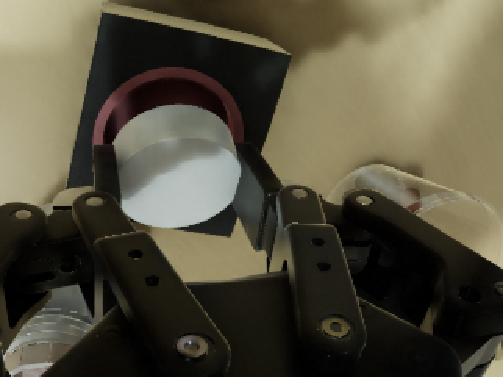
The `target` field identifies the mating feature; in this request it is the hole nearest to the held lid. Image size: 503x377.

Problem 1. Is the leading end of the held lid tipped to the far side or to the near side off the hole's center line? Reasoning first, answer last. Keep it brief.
Leading end at (172, 153)
10 mm back along its center line: (175, 173)
If it were straight, that would be at (176, 165)
The difference has a component of 7.8 px to the far side
At about 2.6 px/mm, that's 7.8 / 2.6 = 3.0 mm
Its rear end leans asin(3.0 / 10) = 17° that way, so its leading end points to the near side
So: near side
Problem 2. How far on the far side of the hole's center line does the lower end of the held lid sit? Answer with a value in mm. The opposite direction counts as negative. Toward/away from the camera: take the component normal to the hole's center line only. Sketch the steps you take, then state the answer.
Leading end at (172, 153), hole at (169, 142)
Gap along the axis ≈ 9.3 mm
Pushed straight in, it lands at (169, 143)
Its miss has a component of 1.1 px to the far side
Scale that way ≈ 2.43 px/mm
Offset = 1.1 / 2.43 = 0.5 mm
So: +0.5
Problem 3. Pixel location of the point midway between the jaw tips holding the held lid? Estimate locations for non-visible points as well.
(173, 167)
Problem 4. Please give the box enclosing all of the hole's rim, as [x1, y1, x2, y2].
[103, 77, 234, 199]
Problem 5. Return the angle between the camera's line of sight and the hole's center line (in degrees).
24 deg
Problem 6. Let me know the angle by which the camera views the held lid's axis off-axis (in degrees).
43 deg
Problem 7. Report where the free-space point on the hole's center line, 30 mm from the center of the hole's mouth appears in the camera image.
(180, 178)
